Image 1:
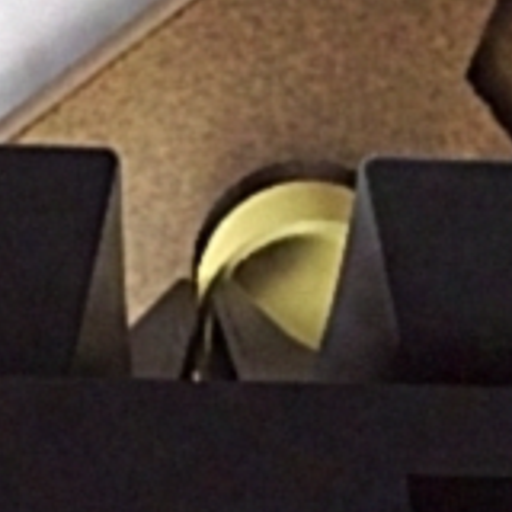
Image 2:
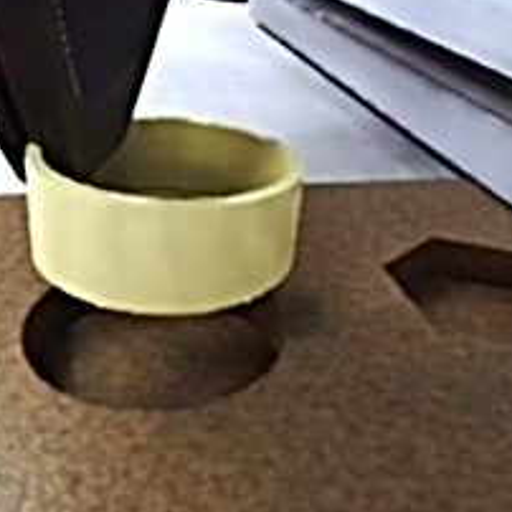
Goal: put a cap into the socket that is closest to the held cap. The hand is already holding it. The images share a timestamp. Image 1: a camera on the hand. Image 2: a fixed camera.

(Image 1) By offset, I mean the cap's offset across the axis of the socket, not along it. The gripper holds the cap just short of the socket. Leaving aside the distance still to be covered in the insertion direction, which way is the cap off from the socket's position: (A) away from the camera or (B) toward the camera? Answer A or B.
B
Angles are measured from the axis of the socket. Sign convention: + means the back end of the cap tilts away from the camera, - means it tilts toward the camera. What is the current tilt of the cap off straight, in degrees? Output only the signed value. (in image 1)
-2
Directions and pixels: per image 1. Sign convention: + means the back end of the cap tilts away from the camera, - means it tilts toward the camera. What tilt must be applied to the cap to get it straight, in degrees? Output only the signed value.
+2
